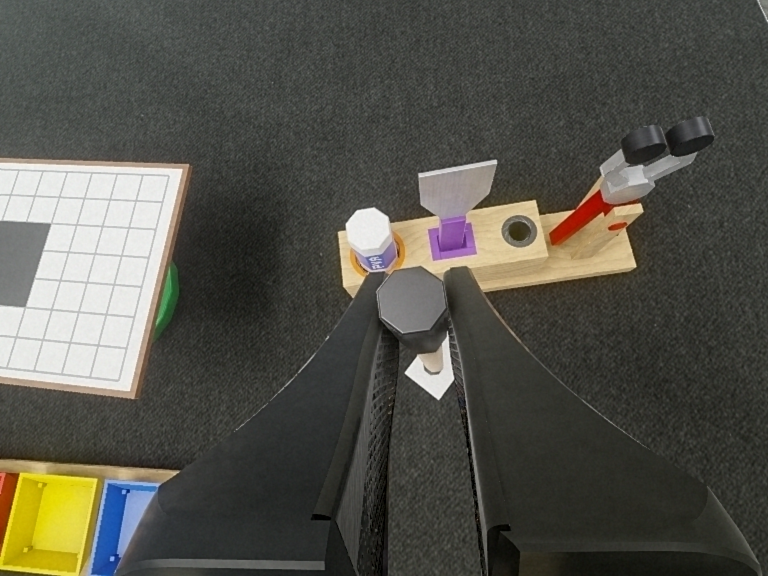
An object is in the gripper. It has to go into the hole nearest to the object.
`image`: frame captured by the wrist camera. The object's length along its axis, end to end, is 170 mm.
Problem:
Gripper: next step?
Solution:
It's lined up and straight, so guide it straight in.
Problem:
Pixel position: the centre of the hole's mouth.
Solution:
(433, 365)
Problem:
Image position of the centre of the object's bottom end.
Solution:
(434, 362)
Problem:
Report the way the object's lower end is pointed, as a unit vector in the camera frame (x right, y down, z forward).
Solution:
[0.14, 0.24, 0.96]
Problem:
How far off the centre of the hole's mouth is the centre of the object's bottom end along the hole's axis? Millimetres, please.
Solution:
Unclear when looking along the axis: roughly 21 to 49 mm. A look from the side would settle it.
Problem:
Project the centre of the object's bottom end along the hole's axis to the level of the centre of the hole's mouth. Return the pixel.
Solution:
(434, 366)
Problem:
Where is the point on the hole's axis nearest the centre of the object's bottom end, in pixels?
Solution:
(432, 361)
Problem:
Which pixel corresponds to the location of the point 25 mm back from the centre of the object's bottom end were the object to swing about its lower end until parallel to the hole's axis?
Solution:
(434, 359)
